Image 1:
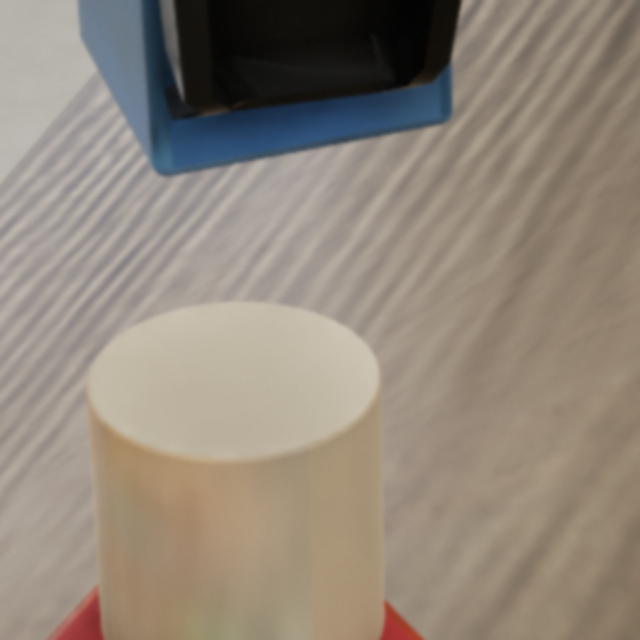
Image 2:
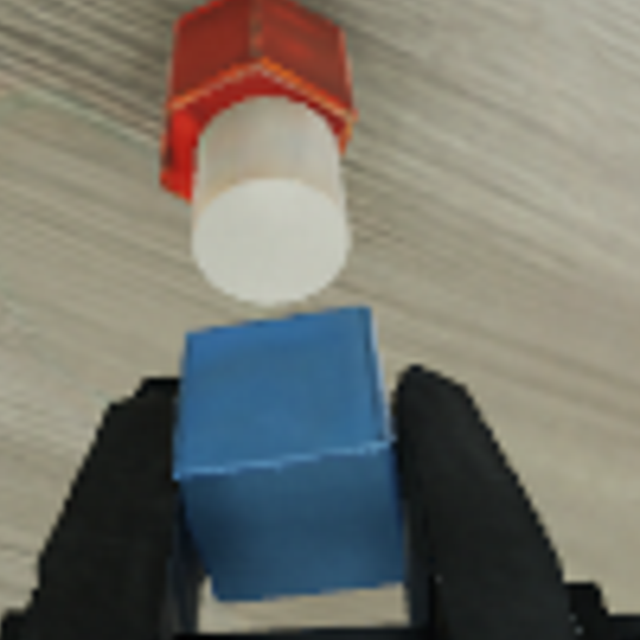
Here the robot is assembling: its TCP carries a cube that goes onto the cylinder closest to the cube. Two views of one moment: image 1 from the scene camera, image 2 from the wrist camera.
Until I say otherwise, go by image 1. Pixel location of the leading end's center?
(263, 82)

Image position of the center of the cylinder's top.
(232, 375)

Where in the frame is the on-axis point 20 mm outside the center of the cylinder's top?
(225, 196)

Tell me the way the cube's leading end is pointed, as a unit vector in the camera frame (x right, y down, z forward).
[0.09, 0.82, 0.56]

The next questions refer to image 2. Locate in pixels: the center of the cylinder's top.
(270, 245)

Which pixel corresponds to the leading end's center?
(291, 381)

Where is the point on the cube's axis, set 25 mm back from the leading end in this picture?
(296, 506)

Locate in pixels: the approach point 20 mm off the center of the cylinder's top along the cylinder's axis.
(273, 318)

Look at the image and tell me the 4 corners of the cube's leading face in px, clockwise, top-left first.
(181, 328), (369, 299), (394, 431), (221, 454)

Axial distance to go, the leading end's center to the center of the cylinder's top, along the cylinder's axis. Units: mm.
30 mm

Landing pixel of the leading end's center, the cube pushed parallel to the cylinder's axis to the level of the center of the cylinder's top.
(284, 263)

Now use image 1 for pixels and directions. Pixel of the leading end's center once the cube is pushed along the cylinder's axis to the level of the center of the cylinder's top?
(272, 358)

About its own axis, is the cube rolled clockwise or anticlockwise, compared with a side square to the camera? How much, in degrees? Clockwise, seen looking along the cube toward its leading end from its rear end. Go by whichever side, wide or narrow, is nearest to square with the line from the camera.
anticlockwise, 15°

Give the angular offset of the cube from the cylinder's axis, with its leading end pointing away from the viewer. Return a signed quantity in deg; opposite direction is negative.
1

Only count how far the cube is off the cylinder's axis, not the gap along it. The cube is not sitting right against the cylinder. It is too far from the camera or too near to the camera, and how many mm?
Too far from the camera, by 3 mm.

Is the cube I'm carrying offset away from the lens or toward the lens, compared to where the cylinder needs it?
It's offset away from the lens.
